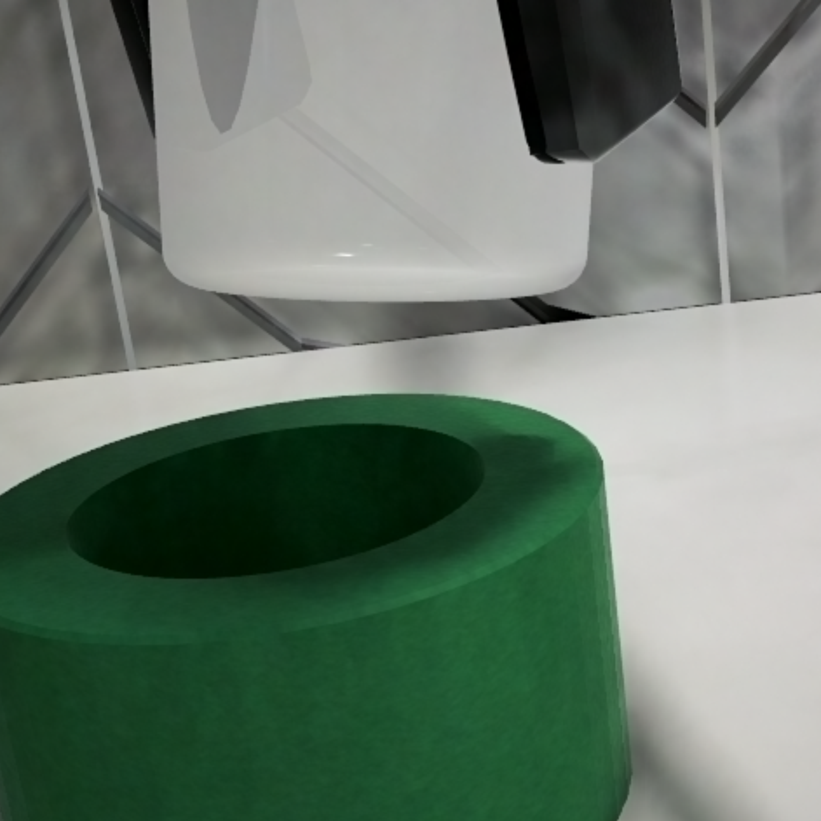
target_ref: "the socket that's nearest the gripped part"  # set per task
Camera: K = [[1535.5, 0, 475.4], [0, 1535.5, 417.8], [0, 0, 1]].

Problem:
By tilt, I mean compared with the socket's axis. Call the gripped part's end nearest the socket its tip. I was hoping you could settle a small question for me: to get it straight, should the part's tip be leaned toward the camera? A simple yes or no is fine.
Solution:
No
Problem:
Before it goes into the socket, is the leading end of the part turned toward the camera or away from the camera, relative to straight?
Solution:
toward
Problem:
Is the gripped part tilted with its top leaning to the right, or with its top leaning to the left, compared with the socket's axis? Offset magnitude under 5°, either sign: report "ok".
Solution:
right
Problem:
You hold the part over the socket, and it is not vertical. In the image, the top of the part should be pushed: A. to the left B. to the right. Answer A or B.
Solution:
A
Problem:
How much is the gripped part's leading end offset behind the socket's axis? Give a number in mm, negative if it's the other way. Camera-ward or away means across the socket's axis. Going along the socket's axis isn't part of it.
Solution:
-4.8
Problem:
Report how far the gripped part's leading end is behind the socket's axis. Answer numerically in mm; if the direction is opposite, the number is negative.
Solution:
-4.8
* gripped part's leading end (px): x=376, y=283
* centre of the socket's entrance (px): x=277, y=491
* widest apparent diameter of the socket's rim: 423 px
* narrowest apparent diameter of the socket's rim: 140 px
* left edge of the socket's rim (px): x=66, y=524
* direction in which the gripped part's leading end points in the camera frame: [-0.02, 0.98, 0.18]
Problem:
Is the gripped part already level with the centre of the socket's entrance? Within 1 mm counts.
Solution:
no
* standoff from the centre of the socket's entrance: 22.9 mm
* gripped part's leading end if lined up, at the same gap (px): x=245, y=293
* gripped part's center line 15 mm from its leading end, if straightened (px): x=356, y=141
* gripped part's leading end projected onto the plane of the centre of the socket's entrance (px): x=404, y=486
